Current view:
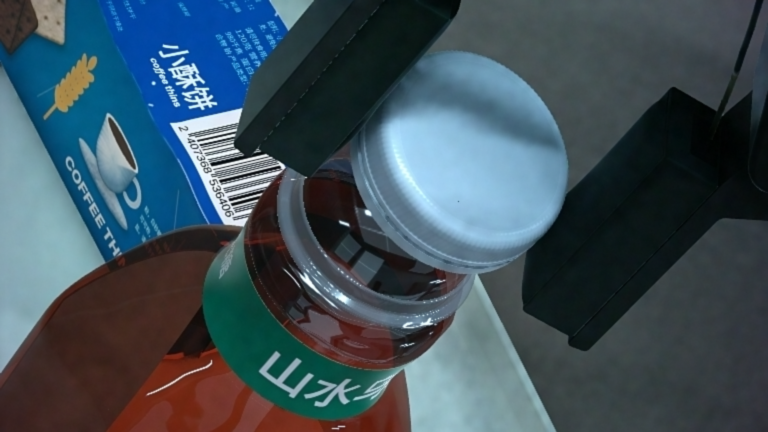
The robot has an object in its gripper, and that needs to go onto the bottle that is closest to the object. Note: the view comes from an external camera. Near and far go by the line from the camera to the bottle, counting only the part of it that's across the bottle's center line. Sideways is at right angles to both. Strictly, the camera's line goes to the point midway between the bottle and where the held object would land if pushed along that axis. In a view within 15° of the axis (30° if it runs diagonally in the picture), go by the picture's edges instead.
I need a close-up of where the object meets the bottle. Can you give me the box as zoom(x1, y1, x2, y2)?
zoom(240, 50, 580, 390)
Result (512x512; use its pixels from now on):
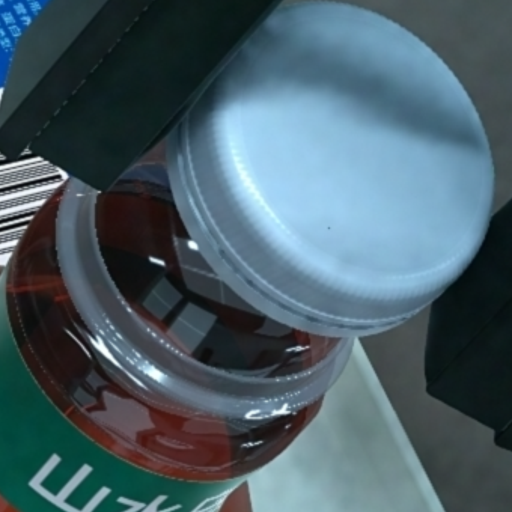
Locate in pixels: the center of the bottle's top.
[260, 210]
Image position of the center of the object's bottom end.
[312, 183]
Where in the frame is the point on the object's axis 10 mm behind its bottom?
[353, 150]
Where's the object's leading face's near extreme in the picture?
[223, 283]
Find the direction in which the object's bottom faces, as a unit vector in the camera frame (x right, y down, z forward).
[-0.48, 0.38, 0.79]
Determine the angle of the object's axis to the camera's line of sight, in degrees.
39
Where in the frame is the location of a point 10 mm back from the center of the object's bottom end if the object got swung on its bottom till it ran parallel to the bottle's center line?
[351, 137]
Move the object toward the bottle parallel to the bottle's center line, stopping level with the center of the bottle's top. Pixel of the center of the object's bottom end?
[285, 214]
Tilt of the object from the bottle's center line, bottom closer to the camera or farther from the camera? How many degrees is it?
7° farther
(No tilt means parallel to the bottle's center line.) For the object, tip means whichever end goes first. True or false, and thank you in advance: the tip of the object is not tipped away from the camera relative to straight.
False
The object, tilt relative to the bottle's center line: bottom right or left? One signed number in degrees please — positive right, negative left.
-7
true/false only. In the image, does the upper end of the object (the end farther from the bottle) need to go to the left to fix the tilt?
true
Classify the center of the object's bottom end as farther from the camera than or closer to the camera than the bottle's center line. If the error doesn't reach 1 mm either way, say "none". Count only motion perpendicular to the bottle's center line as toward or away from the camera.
Farther
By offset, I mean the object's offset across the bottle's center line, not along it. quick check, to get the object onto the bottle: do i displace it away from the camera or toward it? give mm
toward the camera, 2.2 mm
